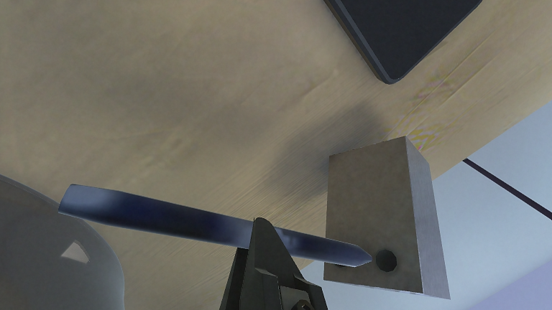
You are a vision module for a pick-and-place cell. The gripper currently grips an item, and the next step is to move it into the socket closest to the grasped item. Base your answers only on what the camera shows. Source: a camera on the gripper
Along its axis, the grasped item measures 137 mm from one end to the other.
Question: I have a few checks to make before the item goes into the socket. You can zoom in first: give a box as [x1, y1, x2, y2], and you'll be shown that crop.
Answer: [300, 190, 420, 310]
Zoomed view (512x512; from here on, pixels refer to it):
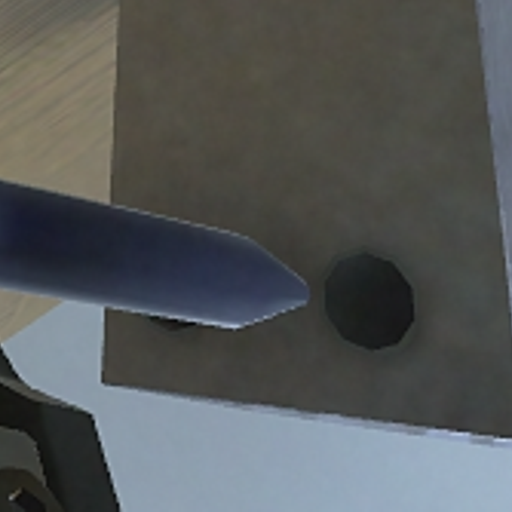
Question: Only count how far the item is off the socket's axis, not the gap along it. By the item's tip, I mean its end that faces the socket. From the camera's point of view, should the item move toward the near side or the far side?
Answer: Toward the near side.
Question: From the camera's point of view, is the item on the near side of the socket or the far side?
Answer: The far side.
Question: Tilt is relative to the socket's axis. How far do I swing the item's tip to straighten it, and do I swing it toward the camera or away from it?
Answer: 11.2°, away from the camera
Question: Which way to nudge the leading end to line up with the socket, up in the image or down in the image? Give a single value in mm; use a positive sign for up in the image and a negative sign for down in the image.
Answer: +1.9
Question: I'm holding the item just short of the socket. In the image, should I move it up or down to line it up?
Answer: up
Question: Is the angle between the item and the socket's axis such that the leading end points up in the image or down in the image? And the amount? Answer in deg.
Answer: 4.8° up
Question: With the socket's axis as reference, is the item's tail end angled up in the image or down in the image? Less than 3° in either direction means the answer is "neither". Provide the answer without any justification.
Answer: down
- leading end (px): [299, 292]
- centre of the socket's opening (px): [367, 300]
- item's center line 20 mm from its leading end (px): [190, 270]
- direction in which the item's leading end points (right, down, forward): [0.83, 0.32, 0.45]
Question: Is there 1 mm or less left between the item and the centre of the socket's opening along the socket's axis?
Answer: no
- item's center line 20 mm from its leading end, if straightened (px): [220, 266]
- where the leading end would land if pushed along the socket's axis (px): [355, 311]
